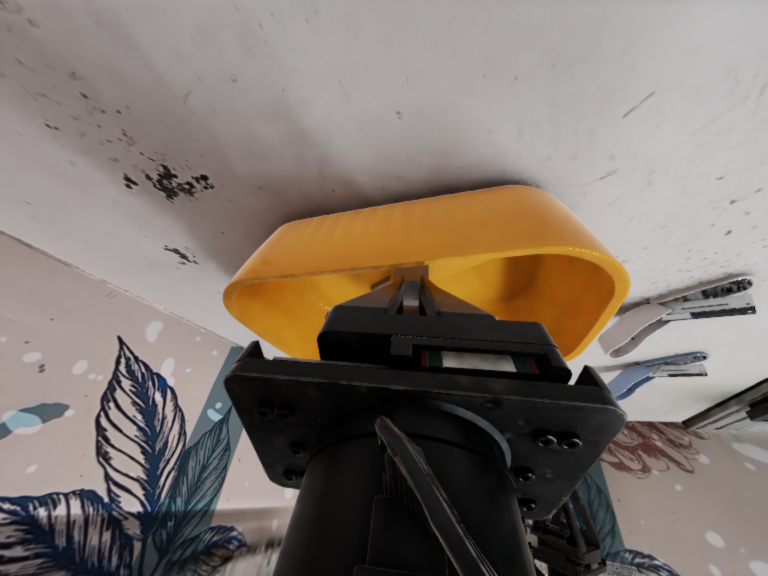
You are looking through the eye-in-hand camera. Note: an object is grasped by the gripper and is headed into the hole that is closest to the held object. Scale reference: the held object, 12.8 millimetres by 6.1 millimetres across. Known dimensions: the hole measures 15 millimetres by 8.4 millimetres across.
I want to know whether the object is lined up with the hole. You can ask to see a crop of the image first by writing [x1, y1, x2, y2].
[360, 270, 460, 370]
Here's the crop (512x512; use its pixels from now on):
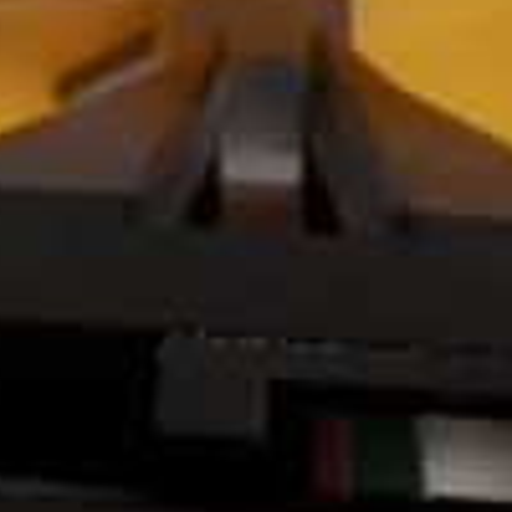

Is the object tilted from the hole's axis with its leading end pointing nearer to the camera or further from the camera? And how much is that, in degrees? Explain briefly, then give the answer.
If it were straight, the object would be seen about 32° from end-on
It's seen about 32° from end-on
Its tail end leans 32 - 32 = 0°
So: 0°

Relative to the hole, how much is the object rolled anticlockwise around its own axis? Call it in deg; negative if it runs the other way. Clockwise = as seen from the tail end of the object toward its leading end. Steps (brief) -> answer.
Across its leading end, its midline runs from [213, 160] to [311, 164]
Matched to the hole, that would run from [213, 159] to [311, 165]
So it's rolled about 1° anticlockwise
So: 1

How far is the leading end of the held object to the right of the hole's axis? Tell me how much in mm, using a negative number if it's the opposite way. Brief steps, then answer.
Leading end at [262, 162], hole at [245, 225]
Gap along the axis ≈ 21.9 mm
Pushed straight in, it lands at [260, 243]
Its miss has a component of 15.3 px to the right
Scale that way ≈ 6.98 px/mm
Offset = 15.3 / 6.98 = 2.2 mm
So: 2.2

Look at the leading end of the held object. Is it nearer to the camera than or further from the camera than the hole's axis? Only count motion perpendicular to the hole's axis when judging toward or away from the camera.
Nearer

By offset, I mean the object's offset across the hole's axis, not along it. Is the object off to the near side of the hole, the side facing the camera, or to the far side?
near
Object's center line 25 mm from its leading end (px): [269, 46]
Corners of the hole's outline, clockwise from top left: [195, 198], [298, 202], [297, 253], [191, 248]
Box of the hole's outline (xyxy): [191, 198, 298, 253]
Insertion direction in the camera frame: [0.07, 0.57, 0.82]
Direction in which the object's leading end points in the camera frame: [0.05, 0.58, 0.82]
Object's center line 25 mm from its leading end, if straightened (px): [264, 47]
